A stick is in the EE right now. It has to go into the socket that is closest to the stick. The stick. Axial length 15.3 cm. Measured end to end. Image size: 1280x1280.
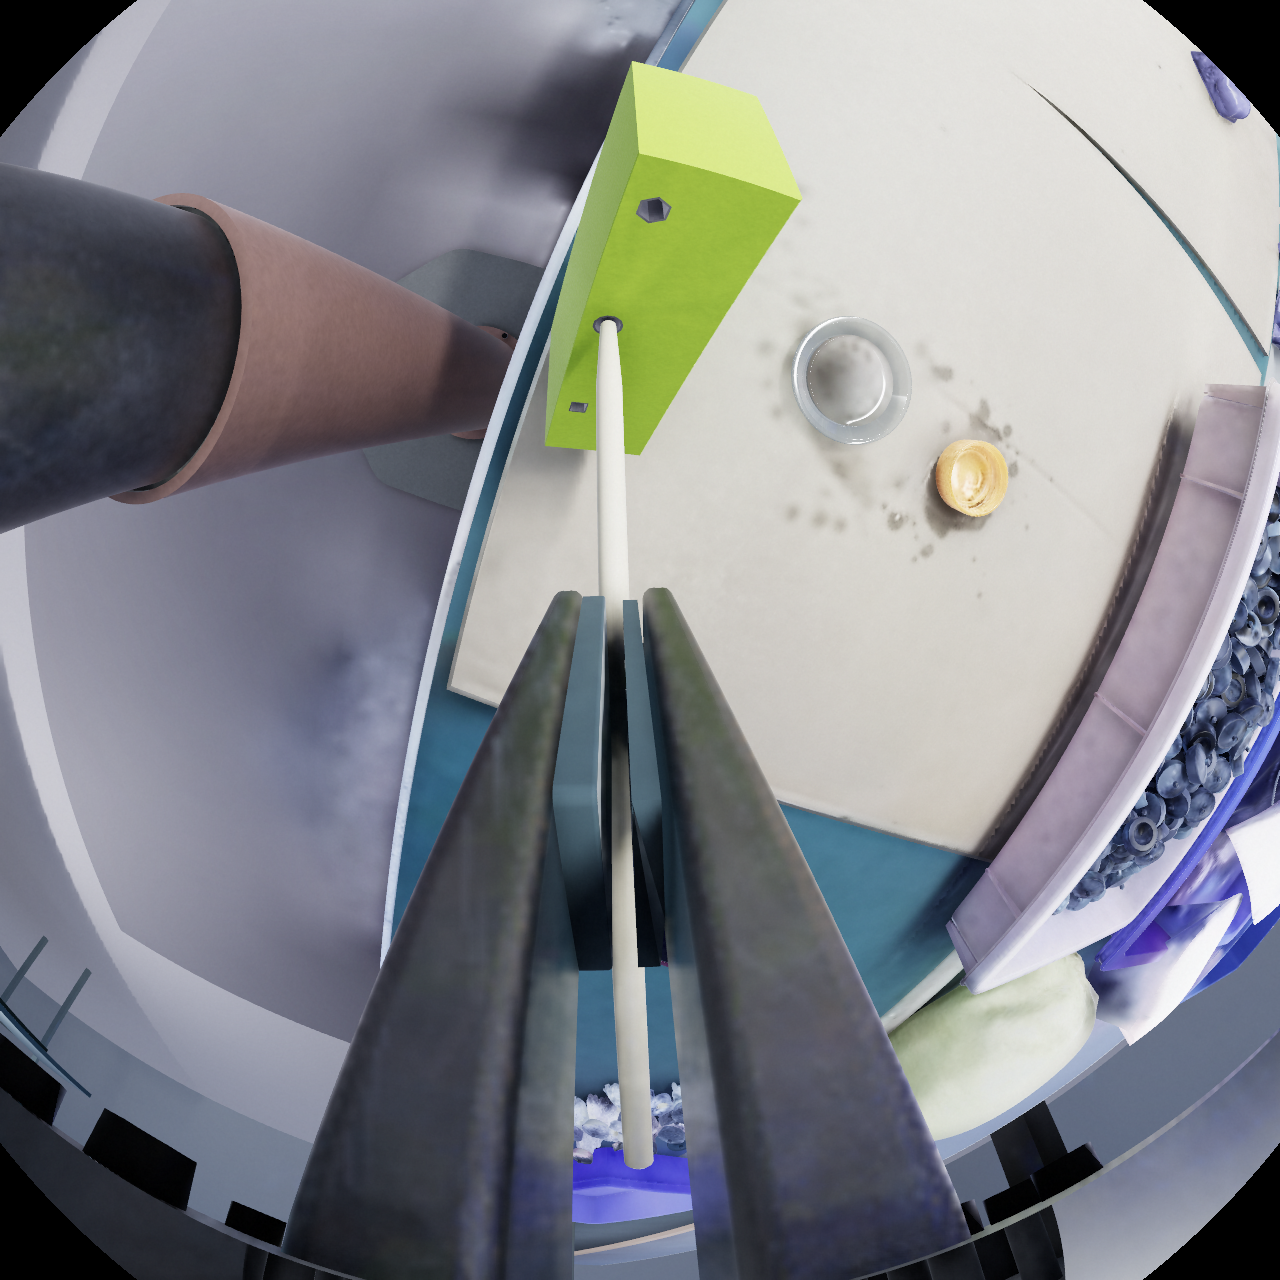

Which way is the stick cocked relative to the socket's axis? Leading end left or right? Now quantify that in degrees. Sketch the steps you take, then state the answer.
Leading end at [608, 324]
50 mm back along its center line: [612, 530]
If it were straight, that would be at [610, 542]
The difference has a component of 1.7 px right
At about 6.03 px/mm, that's 1.7 / 6.03 = 0.3 mm
Its tail end leans asin(0.3 / 50) = 0° that way
Answer: 0°
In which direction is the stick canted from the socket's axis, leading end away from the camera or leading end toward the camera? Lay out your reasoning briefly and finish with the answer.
If it were straight, the stick would be seen about 46° from end-on
It's seen about 41° from end-on
Its tail end leans 46 - 41 = 5° toward the camera, so its leading end points away from the camera
Answer: Away
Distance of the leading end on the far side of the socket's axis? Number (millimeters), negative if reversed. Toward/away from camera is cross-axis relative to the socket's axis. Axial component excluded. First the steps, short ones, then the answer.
Leading end at [608, 324], socket at [607, 325]
Gap along the axis ≈ 3.5 mm
Pushed straight in, it lands at [608, 313]
Its miss has a component of 12.5 px toward the camera
Scale that way ≈ 3.08 px/mm
Offset = 12.5 / 3.08 = 4.1 mm
Answer: -4.1
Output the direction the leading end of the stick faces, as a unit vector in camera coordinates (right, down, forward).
[-0.04, -0.96, 0.29]
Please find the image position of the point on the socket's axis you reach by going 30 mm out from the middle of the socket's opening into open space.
[608, 437]
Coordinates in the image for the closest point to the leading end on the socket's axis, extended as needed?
[607, 337]
